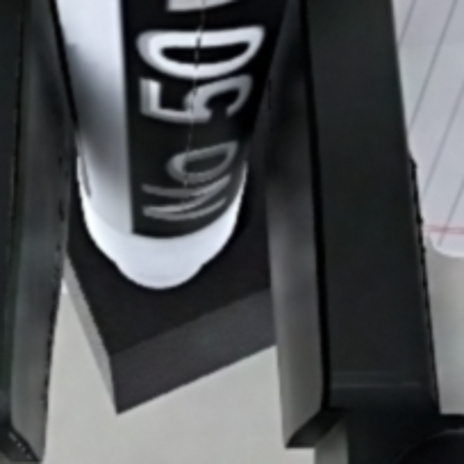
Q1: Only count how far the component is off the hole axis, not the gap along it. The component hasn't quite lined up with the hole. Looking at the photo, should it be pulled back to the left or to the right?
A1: It should be pulled back to the right.
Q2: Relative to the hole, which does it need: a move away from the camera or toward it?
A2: away
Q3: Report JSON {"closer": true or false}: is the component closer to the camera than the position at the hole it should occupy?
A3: {"closer": true}
